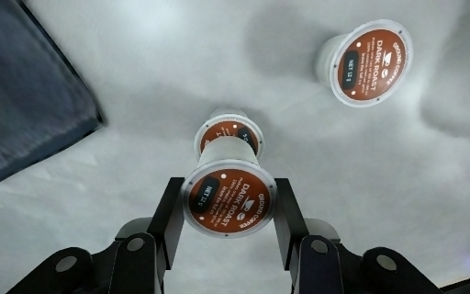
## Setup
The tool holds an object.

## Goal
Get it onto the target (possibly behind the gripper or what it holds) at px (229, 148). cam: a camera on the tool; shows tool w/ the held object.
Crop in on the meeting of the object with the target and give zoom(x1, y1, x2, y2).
zoom(140, 60, 300, 220)
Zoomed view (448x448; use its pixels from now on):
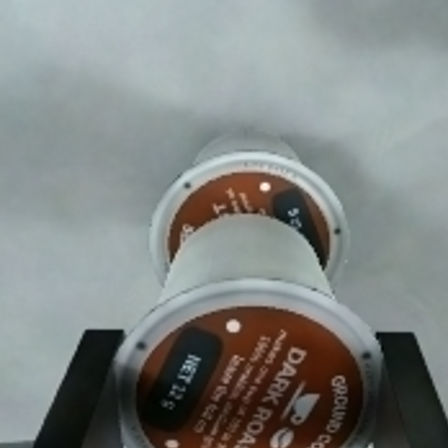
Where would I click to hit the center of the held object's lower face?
(245, 281)
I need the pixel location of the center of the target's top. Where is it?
(249, 249)
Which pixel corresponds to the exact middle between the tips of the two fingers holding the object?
(250, 364)
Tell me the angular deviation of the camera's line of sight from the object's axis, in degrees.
29.2
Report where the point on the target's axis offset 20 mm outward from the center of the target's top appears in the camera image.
(251, 290)
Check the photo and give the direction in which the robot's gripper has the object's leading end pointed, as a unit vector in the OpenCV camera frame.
[-0.05, -0.43, 0.90]
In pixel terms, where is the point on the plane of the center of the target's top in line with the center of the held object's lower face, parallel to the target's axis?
(245, 271)
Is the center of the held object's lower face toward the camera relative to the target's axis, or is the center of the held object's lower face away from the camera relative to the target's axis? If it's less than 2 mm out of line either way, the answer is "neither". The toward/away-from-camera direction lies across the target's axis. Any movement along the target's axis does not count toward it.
Away
